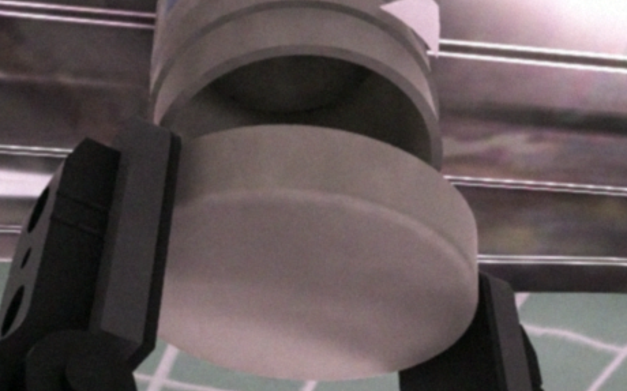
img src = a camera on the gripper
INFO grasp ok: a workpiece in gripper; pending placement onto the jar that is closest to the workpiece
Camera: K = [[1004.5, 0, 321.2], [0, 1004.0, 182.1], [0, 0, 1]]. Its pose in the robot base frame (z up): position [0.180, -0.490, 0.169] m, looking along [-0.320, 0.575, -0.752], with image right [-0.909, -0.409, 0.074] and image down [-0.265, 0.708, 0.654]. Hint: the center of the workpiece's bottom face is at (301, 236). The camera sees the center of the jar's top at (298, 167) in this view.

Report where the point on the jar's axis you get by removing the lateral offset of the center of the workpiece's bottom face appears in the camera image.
(302, 211)

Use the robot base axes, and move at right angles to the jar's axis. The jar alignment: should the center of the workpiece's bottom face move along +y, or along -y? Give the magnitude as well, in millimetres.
4.8 mm -y

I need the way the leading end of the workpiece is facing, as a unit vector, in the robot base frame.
[-0.05, -0.25, -0.97]

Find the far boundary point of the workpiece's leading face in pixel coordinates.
(313, 322)

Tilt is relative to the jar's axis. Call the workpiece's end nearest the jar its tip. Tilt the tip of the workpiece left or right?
Left

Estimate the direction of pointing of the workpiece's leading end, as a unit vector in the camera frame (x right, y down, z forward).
[0.07, -0.80, 0.60]

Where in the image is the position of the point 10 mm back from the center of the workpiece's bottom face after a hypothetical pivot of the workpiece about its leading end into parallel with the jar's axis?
(305, 284)

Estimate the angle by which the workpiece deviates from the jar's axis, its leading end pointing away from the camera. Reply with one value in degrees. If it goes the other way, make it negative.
-12

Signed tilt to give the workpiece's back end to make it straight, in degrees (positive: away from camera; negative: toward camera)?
-12°

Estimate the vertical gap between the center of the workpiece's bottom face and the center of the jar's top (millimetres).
10.3

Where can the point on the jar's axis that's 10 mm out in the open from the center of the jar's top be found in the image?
(301, 210)

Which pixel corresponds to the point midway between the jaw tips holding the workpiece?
(300, 254)

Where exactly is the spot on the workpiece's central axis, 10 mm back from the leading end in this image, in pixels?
(295, 292)

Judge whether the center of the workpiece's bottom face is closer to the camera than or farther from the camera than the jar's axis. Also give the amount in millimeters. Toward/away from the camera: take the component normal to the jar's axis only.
5.2 mm farther

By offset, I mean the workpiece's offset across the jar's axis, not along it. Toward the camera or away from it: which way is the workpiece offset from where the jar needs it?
Away

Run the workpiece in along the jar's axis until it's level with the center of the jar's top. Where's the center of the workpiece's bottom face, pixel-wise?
(297, 192)

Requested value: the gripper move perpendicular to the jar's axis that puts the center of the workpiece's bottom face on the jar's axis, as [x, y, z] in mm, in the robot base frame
[2.0, -4.8, 0.0]

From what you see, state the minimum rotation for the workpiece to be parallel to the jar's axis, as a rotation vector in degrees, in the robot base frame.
[14, -3, 0]

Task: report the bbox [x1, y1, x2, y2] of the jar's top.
[150, 45, 441, 269]

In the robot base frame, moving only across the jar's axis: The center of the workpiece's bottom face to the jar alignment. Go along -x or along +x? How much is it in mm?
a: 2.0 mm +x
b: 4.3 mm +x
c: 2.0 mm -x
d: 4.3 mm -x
a
